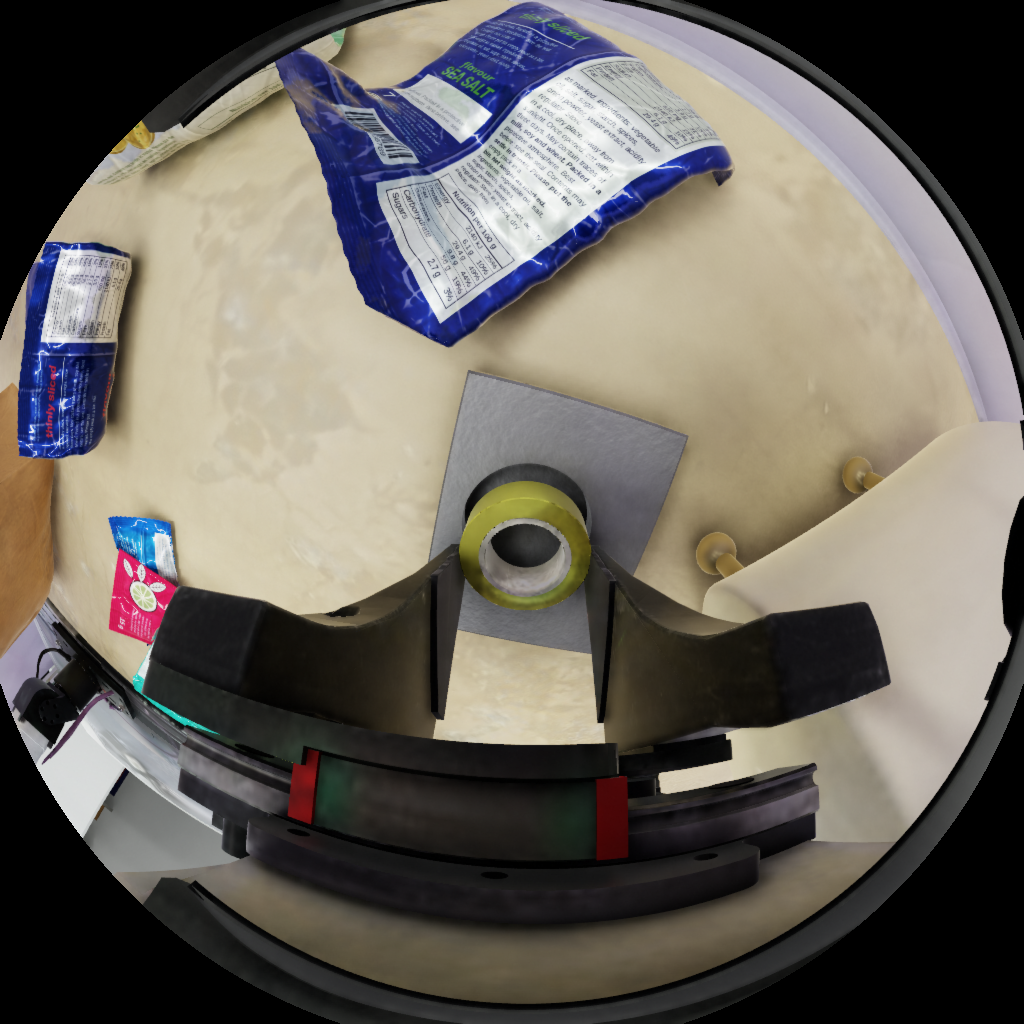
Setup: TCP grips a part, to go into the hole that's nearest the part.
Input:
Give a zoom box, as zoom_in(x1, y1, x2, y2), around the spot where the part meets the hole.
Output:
zoom_in(420, 380, 680, 640)
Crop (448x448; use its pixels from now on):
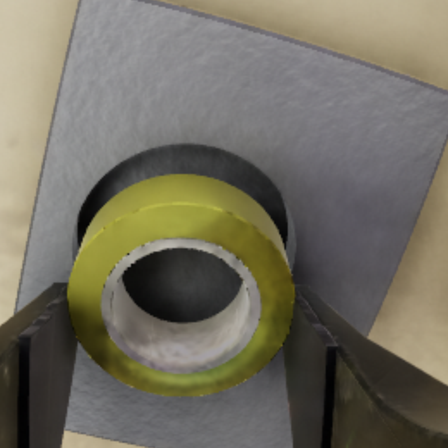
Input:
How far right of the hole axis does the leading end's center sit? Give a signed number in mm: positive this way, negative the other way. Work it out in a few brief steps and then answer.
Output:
Leading end at (182, 271), hole at (184, 253)
Gap along the axis ≈ 2.7 mm
Pushed straight in, it lands at (182, 266)
Its miss has a component of 3.6 px left
Scale that way ≈ 4.22 px/mm
Offset = 3.6 / 4.22 = 0.9 mm
Final answer: -0.9
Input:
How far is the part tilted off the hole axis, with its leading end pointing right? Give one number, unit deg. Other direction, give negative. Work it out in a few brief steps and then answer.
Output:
Leading end at (182, 271)
10 mm back along its center line: (181, 293)
If it were straight, that would be at (184, 291)
The difference has a component of 2.6 px left
At about 4.54 px/mm, that's 2.6 / 4.54 = 0.6 mm
Its back end leans asin(0.6 / 10) = 3° that way, so its leading end points right
Final answer: 3
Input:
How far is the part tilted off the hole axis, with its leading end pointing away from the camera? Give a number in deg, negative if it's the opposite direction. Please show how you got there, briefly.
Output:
Leading end at (182, 271)
10 mm back along its center line: (181, 293)
If it were straight, that would be at (184, 291)
The difference has a component of 1.8 px farther from the camera
At about 4.02 px/mm, that's 1.8 / 4.02 = 0.4 mm
Its back end leans asin(0.4 / 10) = 2° that way, so its leading end points closer to the camera
Final answer: -2
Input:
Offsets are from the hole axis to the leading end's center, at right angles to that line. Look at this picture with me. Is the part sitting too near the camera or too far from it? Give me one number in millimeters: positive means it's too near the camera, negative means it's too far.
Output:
-3.3 mm
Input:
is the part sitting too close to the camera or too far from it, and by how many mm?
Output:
too far from the camera, 3.3 mm
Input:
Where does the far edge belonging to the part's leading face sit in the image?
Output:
(189, 355)
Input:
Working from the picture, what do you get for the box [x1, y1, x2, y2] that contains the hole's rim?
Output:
[72, 143, 295, 348]
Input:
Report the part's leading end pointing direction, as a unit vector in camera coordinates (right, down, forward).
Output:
[0.05, -0.42, 0.91]
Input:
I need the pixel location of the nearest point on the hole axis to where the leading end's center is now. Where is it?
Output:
(185, 258)
